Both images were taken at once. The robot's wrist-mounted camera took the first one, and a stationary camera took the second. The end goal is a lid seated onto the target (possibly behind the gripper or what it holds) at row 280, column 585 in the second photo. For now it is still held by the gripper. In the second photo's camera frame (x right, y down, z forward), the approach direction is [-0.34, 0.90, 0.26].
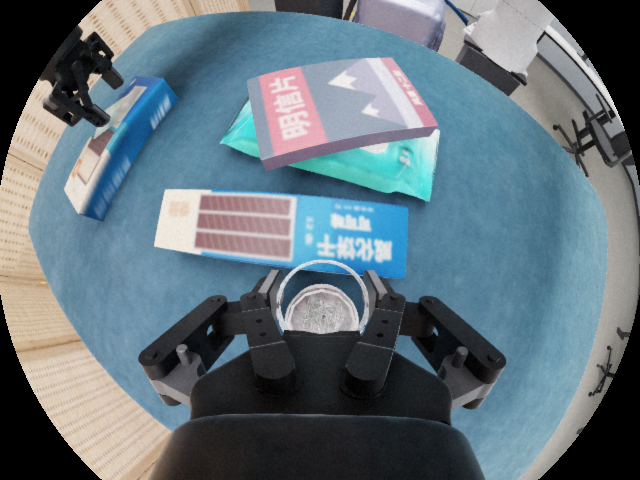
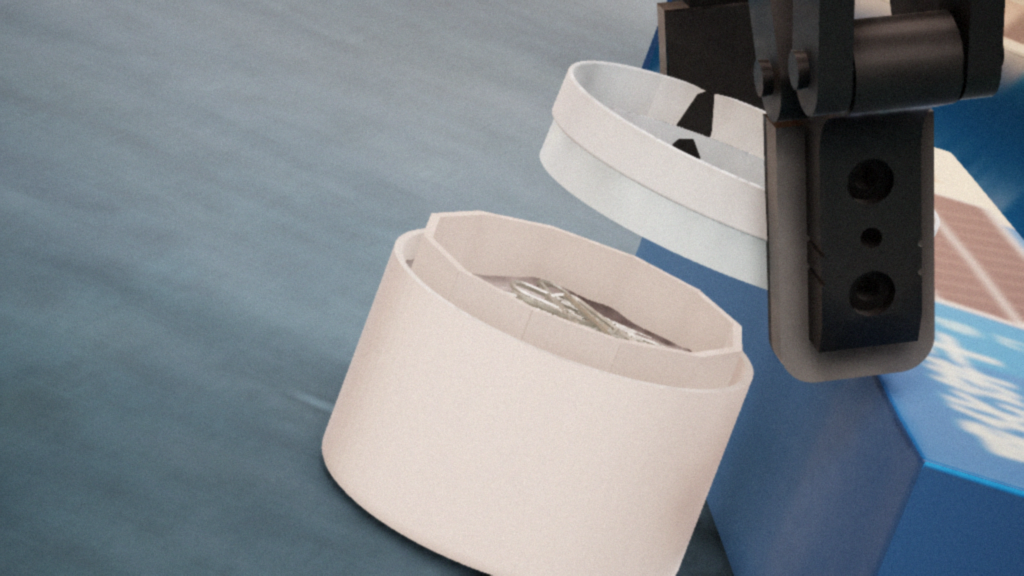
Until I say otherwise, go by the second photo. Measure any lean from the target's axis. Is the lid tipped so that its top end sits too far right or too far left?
right

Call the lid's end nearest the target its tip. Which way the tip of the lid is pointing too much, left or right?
It points too much to the left.

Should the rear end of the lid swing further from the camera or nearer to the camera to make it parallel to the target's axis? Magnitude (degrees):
nearer, 1°

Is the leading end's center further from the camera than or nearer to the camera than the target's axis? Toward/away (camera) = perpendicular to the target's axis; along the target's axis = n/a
further
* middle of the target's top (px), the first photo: [321, 323]
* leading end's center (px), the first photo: [322, 304]
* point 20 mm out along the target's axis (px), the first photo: [321, 330]
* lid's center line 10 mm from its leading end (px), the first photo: [322, 306]
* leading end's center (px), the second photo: [719, 226]
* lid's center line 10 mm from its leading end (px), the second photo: [746, 164]
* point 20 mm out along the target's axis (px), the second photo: [632, 156]
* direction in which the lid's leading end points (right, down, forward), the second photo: [-0.37, 0.89, 0.25]
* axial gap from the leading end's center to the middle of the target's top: 13.8 mm
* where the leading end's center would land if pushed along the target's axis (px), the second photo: [686, 311]
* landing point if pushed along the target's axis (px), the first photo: [322, 302]
